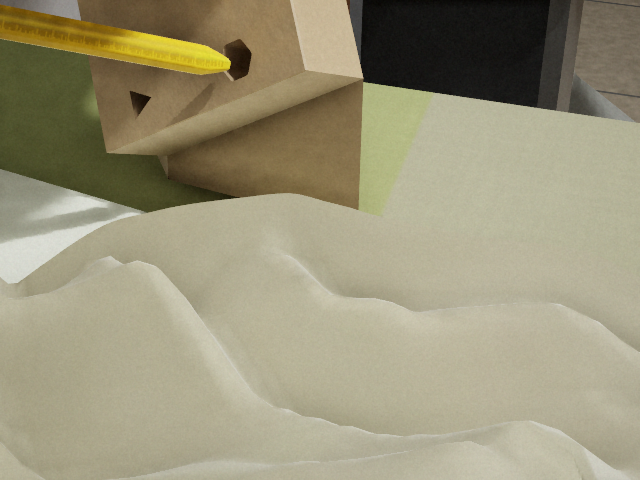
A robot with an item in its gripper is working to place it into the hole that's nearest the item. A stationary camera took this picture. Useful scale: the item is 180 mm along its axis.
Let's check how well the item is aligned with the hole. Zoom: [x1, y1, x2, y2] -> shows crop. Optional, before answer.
[130, 10, 270, 150]
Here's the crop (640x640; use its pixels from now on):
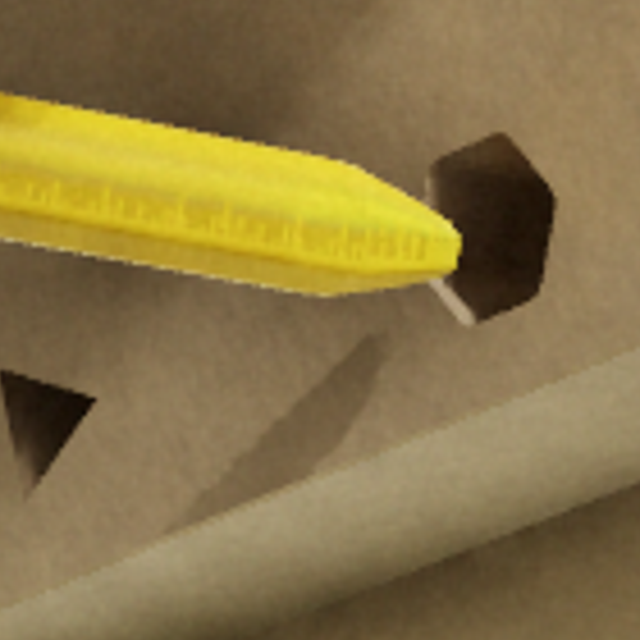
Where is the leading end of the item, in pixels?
(448, 251)
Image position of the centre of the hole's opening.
(484, 229)
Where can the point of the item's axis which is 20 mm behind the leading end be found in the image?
(162, 196)
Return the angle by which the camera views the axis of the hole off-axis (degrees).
40.5 degrees
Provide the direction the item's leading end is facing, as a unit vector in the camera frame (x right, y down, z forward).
[0.76, 0.06, 0.65]
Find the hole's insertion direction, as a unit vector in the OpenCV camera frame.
[0.59, -0.02, 0.81]
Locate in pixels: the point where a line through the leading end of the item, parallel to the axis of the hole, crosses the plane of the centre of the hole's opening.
(467, 254)
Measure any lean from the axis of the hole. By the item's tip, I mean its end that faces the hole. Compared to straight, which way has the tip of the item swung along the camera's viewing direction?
Toward the camera
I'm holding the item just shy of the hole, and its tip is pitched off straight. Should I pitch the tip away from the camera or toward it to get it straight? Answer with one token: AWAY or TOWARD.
AWAY
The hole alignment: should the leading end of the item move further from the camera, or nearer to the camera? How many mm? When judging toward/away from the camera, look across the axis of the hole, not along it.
Nearer, 1.1 mm
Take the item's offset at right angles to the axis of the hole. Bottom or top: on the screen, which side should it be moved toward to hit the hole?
top
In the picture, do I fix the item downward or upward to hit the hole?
Fix it upward in the picture.
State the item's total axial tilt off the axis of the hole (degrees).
14.1 degrees
